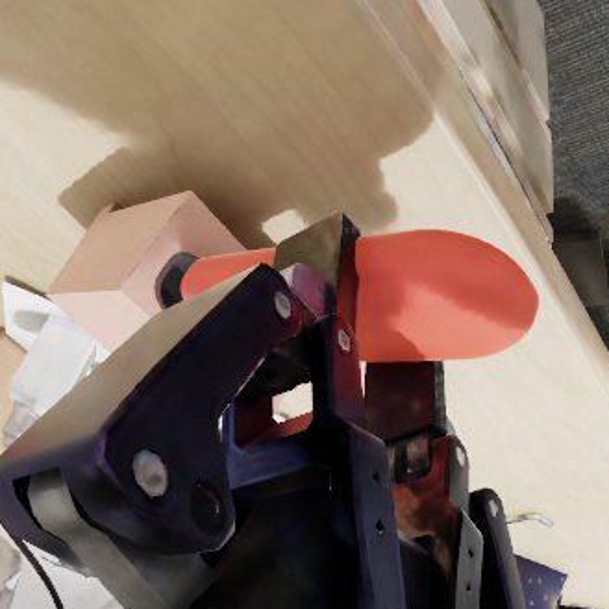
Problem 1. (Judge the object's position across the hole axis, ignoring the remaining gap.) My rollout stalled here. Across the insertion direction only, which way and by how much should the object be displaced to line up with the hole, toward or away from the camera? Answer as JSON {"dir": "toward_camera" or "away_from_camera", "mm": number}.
{"dir": "away_from_camera", "mm": 1.8}
